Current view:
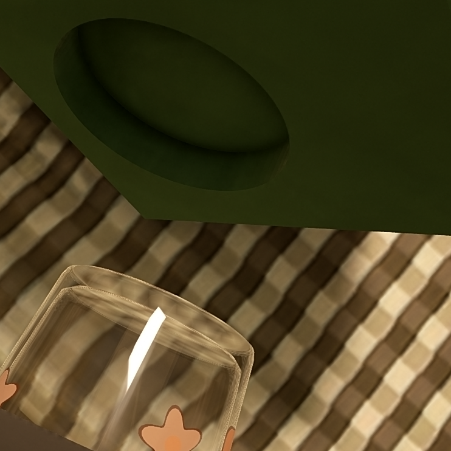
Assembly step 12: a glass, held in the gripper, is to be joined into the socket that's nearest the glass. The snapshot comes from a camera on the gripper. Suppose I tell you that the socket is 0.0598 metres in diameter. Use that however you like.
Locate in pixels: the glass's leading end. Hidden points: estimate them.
(159, 309)

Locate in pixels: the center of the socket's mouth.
(166, 116)

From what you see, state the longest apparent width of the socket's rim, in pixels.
256 px

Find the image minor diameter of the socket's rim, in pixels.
140 px

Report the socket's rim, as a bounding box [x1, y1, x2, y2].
[53, 18, 288, 190]

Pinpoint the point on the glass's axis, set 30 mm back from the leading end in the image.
(111, 418)

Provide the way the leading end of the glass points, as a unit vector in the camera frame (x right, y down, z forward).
[0.41, -0.87, 0.28]

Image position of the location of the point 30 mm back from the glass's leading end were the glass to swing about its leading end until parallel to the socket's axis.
(111, 417)

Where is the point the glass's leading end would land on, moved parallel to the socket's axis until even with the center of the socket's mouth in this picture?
(207, 204)

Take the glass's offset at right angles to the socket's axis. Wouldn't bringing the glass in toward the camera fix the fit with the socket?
Yes

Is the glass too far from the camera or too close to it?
Too far from the camera, by 32.2 mm.

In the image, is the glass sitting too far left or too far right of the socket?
Right

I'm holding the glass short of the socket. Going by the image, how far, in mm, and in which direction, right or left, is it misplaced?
19.2 mm, right

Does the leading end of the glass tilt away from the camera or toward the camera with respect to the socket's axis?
toward
